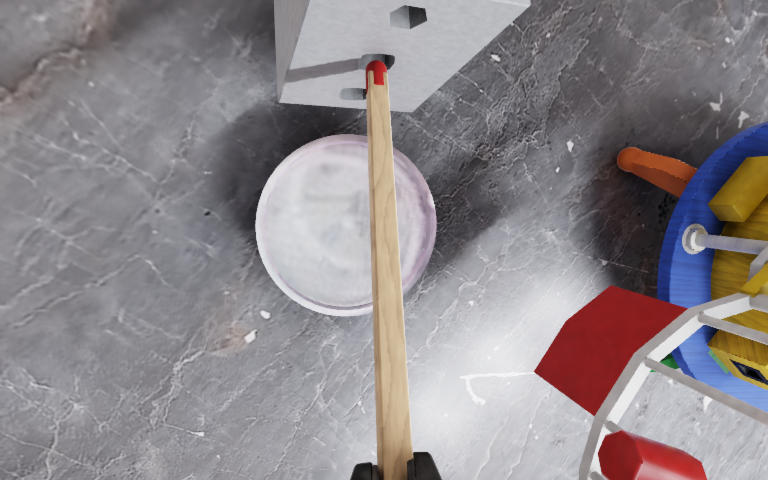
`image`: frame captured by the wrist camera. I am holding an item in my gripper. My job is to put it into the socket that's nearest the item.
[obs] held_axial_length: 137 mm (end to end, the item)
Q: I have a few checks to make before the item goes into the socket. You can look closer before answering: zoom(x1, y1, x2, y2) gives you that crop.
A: zoom(330, 20, 470, 160)
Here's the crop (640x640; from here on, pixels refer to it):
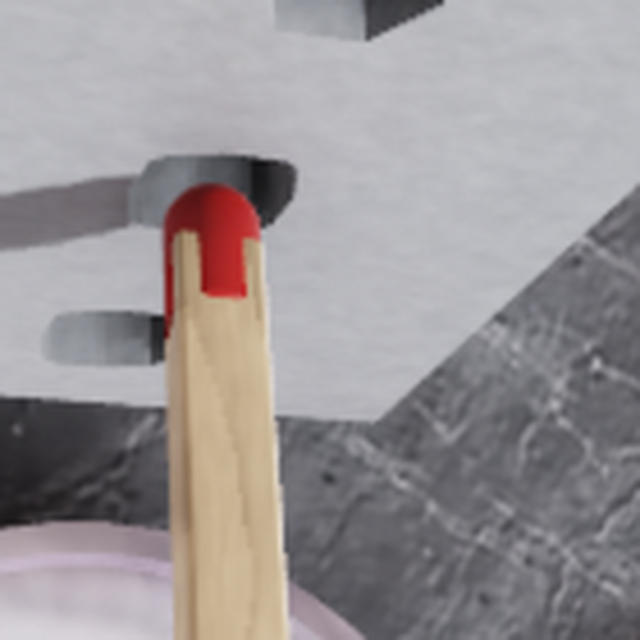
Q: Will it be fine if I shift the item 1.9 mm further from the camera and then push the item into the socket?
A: No. Tilt the item's rear end 25.7° further from the camera, pivoting on its leading end. Then make that move, and guide it straight in.
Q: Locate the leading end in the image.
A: (209, 202)
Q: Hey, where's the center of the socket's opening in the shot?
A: (212, 194)
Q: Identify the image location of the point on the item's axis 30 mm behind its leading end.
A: (224, 504)
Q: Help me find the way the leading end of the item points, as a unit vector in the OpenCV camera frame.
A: [-0.04, -0.87, 0.50]
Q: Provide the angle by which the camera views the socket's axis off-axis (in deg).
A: 64.1°
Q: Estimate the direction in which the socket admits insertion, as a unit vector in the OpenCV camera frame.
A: [-0.06, -1.00, 0.07]
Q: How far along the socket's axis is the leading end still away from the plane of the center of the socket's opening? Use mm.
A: 1.5 mm
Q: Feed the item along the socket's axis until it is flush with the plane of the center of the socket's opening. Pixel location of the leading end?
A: (208, 182)
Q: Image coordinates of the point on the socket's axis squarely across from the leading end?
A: (213, 214)
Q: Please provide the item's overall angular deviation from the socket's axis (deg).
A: 25.7°
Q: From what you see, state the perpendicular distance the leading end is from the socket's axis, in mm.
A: 2.0 mm
